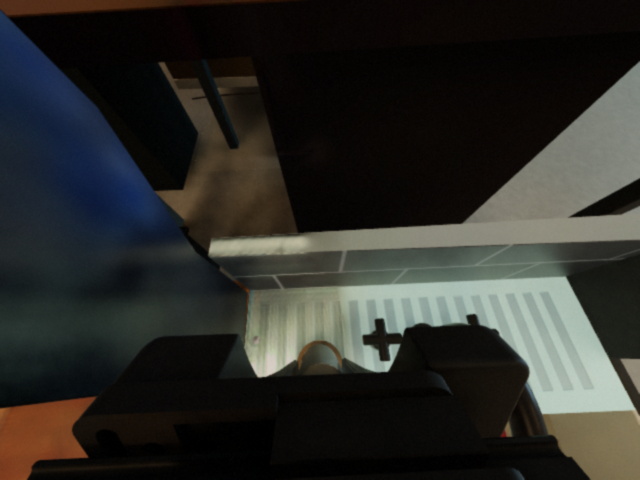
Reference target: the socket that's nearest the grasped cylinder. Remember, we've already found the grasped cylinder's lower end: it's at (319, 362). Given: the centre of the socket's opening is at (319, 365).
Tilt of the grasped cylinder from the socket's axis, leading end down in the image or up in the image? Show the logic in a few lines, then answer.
Leading end at (319, 362)
30 mm back along its center line: (320, 370)
If it were straight, that would be at (319, 364)
The difference has a component of 5.9 px down in the image
At about 1.57 px/mm, that's 5.9 / 1.57 = 3.8 mm
Its tail end leans asin(3.8 / 30) = 7° that way, so its leading end points up in the image
Final answer: Up
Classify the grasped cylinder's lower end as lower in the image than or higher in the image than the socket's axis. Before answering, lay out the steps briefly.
Leading end at (319, 362), socket at (319, 365)
Gap along the axis ≈ 5.2 mm
Pushed straight in, it lands at (319, 362)
Its miss has a component of 3.3 px up in the image
Scale that way ≈ 1.31 px/mm
Offset = 3.3 / 1.31 = 2.5 mm
Final answer: Higher
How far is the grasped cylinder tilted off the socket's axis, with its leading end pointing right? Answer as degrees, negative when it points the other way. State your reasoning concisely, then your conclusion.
Leading end at (319, 362)
30 mm back along its center line: (320, 370)
If it were straight, that would be at (319, 364)
The difference has a component of 1.0 px right
At about 1.37 px/mm, that's 1.0 / 1.37 = 0.7 mm
Its tail end leans asin(0.7 / 30) = 1° that way, so its leading end points left
Final answer: -1
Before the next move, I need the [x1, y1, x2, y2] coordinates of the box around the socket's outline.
[300, 344, 338, 387]
